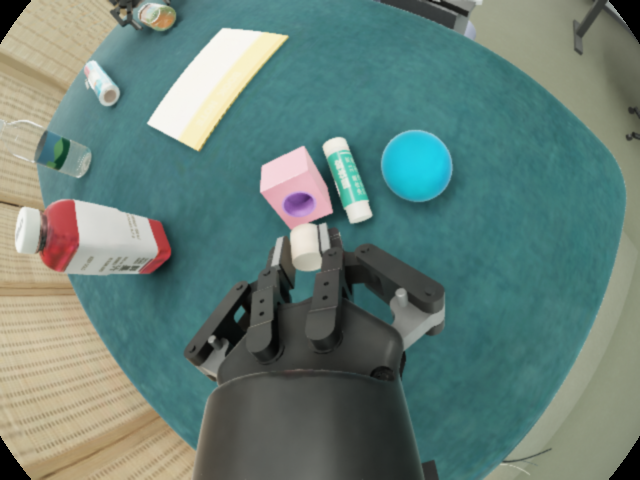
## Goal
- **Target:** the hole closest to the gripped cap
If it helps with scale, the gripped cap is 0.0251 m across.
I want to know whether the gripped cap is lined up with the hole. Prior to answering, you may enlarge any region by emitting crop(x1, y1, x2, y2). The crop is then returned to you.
crop(230, 160, 350, 280)
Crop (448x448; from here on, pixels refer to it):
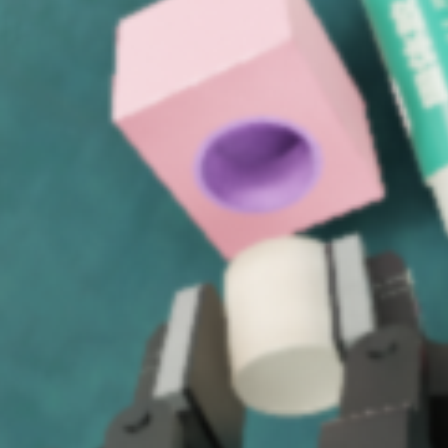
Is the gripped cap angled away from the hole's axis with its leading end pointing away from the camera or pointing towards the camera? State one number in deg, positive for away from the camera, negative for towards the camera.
-2
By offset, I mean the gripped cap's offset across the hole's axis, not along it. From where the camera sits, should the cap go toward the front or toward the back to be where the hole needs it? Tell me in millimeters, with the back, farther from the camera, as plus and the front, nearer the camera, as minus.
-3.6 mm
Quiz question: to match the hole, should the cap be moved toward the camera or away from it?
Toward it
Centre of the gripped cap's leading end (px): (285, 277)
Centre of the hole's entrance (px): (258, 167)
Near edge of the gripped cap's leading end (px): (281, 236)
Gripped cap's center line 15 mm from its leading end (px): (293, 336)
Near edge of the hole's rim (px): (252, 123)
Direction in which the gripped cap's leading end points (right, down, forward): [-0.13, -0.78, 0.61]
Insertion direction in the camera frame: [-0.13, -0.76, 0.64]
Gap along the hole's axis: 30.4 mm
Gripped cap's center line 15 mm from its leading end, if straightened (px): (292, 334)
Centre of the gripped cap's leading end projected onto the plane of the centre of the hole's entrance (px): (273, 177)
